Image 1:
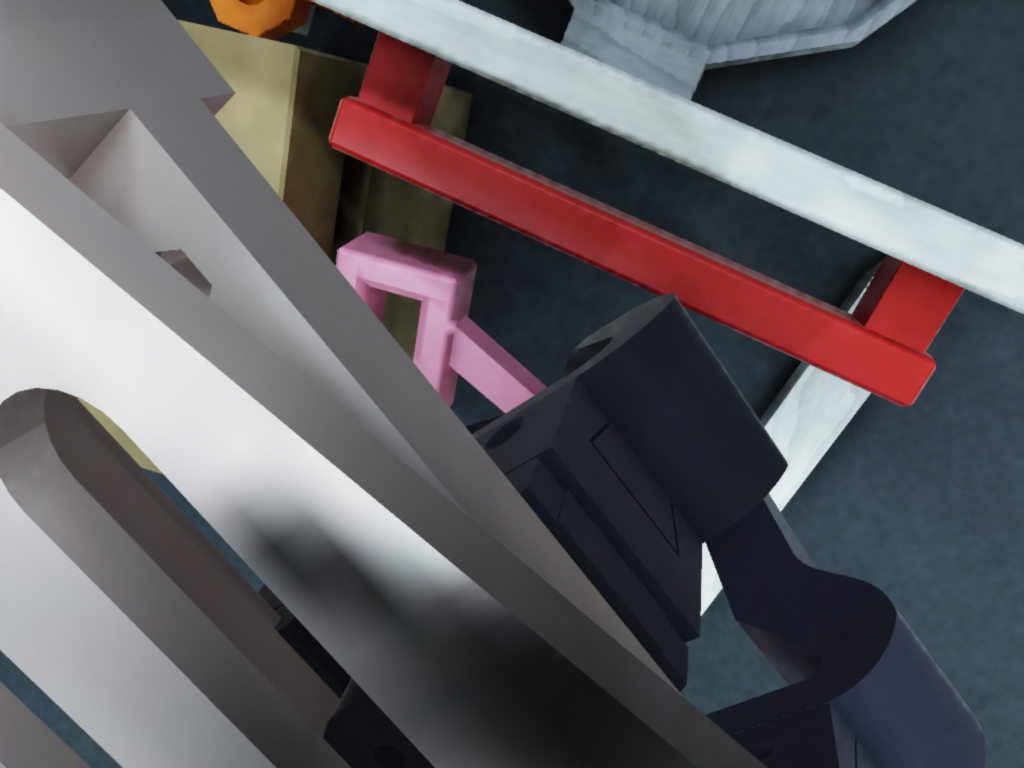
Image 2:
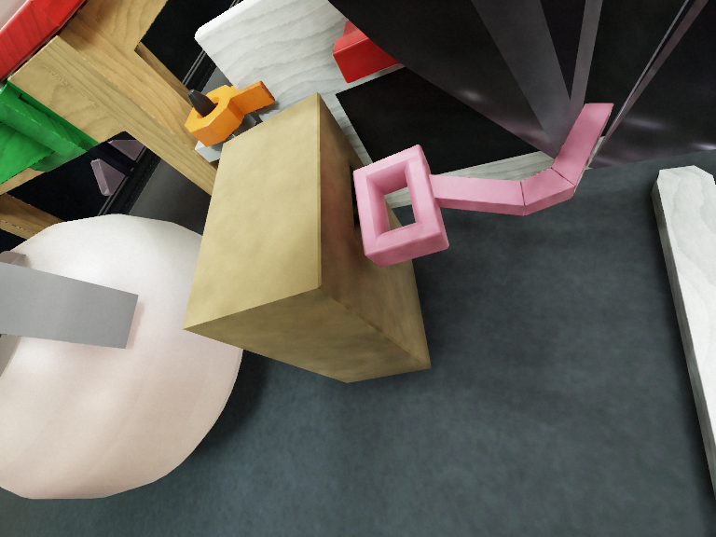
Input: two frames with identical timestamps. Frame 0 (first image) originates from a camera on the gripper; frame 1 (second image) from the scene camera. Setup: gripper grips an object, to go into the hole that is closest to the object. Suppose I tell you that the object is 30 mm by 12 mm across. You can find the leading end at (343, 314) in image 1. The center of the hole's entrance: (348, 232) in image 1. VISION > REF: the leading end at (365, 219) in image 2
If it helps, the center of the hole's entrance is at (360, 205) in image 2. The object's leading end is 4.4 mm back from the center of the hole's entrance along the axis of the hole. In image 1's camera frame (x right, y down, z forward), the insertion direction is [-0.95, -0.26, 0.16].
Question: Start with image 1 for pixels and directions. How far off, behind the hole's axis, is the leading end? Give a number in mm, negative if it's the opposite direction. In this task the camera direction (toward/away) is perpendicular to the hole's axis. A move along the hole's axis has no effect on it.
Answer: -4.1

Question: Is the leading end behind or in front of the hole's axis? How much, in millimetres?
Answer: 4.1 mm in front

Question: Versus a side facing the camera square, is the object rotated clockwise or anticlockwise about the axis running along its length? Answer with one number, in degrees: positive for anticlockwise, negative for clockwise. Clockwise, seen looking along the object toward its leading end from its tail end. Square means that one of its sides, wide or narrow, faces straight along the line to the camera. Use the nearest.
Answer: +26

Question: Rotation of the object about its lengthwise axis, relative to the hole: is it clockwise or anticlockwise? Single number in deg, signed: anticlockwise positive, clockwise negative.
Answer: +9

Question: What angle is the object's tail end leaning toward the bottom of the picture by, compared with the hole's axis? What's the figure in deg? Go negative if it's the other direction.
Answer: +1
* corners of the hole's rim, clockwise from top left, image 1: (345, 148), (374, 149), (351, 305), (322, 318)
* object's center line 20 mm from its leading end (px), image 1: (445, 344)
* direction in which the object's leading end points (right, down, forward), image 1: [-0.95, -0.28, 0.14]
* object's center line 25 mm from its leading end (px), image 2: (445, 191)
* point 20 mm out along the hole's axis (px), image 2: (413, 184)
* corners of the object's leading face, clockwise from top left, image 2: (351, 169), (366, 189), (379, 269), (363, 257)
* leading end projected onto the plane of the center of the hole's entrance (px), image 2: (352, 224)
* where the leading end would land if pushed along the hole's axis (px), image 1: (321, 309)
